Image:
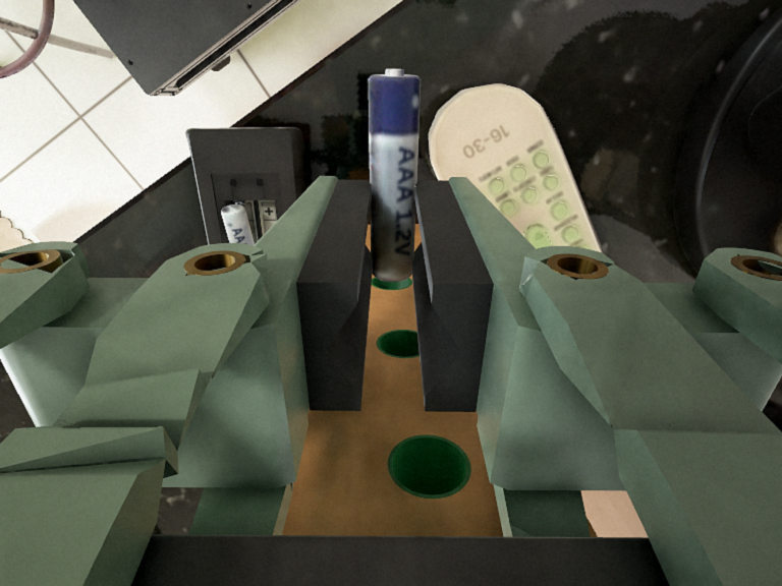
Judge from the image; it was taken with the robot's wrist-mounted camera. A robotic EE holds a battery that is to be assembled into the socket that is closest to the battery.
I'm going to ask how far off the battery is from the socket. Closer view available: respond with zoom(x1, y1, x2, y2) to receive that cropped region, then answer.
zoom(230, 120, 550, 440)
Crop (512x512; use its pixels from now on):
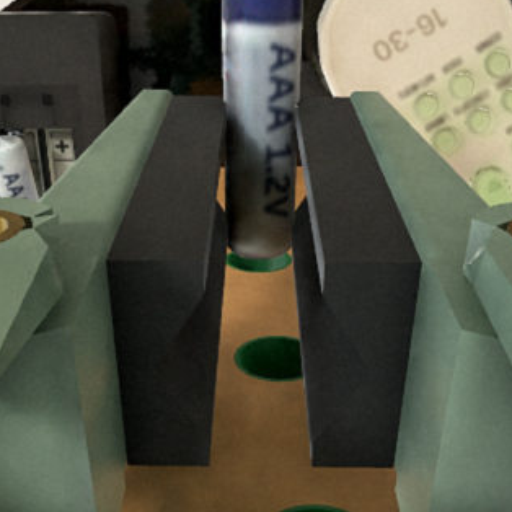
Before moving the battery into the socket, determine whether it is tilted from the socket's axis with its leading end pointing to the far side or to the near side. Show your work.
Leading end at (259,246)
30 mm back along its center line: (262,42)
If it were straight, that would be at (261,39)
The difference has a component of 2.2 px to the near side
At about 0.81 px/mm, that's 2.2 / 0.81 = 2.7 mm
Its tail end leans asin(2.7 / 30) = 5° that way, so its leading end points to the far side
Answer: Far side
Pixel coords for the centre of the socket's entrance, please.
(278,357)
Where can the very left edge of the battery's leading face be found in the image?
(225,246)
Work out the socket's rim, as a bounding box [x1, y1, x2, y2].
[238, 337, 319, 379]
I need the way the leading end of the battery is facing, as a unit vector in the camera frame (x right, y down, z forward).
[-0.01, 0.87, 0.49]
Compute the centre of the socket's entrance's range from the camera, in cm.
11.5 cm
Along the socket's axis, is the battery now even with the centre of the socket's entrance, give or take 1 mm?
No
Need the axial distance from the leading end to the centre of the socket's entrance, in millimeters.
19.1
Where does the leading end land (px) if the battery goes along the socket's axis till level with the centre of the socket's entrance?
(258,355)
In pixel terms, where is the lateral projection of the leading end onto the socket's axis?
(281,248)
